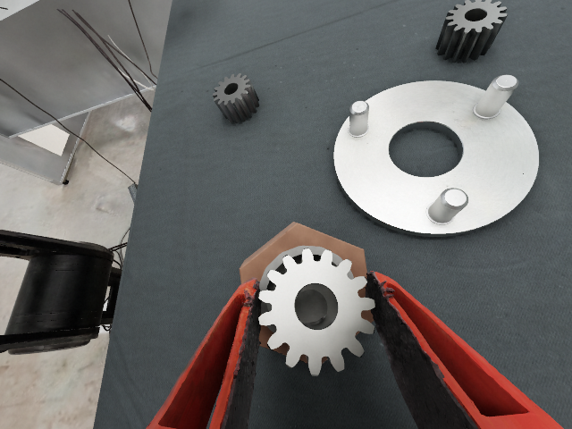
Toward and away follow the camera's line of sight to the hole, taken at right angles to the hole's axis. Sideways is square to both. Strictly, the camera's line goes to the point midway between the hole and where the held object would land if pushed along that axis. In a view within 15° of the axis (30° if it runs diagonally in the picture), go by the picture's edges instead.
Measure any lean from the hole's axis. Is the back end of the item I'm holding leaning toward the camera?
Yes.

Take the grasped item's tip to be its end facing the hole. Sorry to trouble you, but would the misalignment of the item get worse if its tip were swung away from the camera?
Yes
